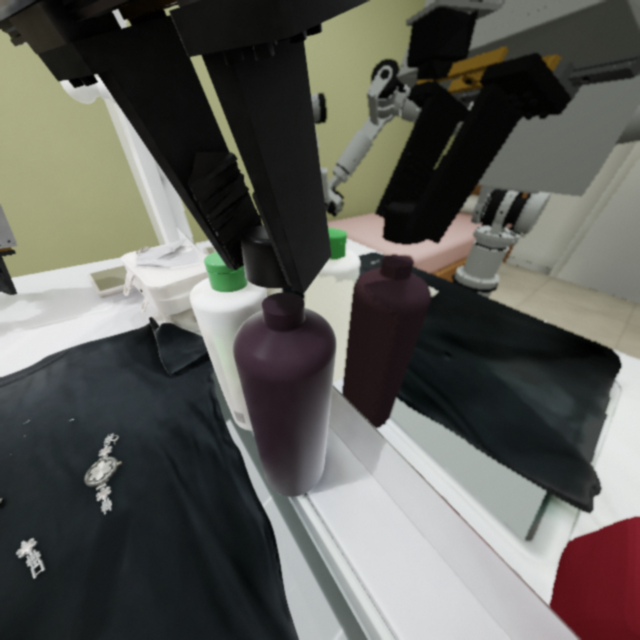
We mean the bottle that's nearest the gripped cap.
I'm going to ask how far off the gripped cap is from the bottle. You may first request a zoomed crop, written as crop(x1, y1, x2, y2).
crop(230, 250, 330, 350)
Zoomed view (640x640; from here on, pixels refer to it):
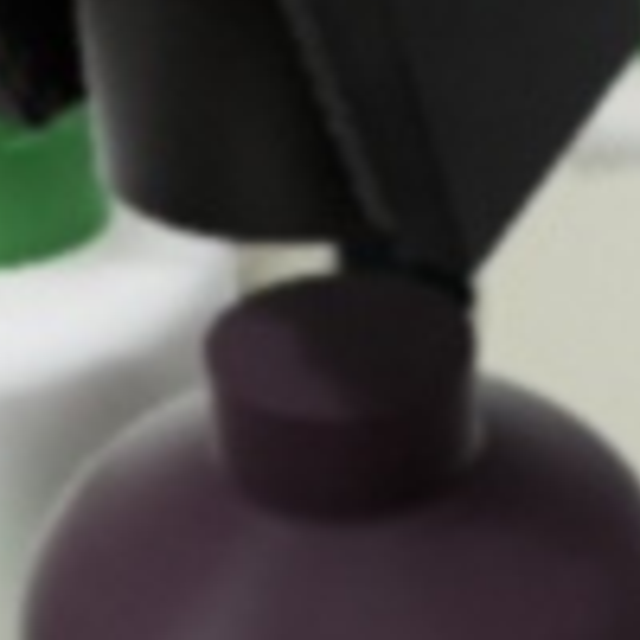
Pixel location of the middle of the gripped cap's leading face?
(301, 161)
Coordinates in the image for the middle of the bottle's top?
(341, 339)
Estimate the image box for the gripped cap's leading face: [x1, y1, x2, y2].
[99, 91, 495, 248]
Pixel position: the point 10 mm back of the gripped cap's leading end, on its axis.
(295, 49)
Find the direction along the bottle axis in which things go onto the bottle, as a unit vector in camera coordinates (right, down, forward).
[-0.03, 0.80, 0.60]
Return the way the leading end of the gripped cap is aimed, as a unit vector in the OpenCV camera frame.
[-0.05, 0.83, 0.56]
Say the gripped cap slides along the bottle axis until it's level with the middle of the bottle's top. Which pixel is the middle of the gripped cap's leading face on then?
(317, 342)
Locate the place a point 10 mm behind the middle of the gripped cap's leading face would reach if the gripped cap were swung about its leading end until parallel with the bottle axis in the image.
(291, 52)
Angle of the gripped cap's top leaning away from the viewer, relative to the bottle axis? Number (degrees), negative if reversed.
3
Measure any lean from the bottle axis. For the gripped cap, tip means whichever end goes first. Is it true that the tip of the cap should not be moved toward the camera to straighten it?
Yes
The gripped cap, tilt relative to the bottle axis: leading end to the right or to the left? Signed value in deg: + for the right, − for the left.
-2
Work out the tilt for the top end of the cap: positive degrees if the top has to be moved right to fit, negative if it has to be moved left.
-2°
